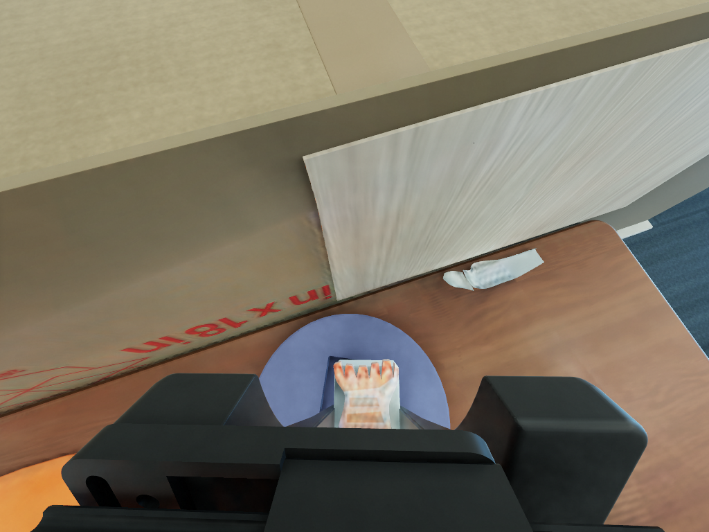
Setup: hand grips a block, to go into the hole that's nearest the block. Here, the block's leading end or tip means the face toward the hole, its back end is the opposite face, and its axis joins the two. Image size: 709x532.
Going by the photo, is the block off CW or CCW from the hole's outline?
It's off 7.8° CCW.

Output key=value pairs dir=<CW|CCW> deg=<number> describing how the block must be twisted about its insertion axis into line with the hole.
dir=CW deg=7.8

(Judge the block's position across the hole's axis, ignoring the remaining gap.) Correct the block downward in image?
Yes

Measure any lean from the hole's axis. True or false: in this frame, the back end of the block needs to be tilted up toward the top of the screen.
True

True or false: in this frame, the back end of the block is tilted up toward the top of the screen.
False

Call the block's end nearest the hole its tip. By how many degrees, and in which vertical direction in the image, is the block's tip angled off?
4.6° up

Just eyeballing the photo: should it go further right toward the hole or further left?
It should go further left.

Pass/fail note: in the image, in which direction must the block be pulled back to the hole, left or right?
Left

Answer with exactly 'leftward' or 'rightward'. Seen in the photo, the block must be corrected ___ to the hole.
leftward
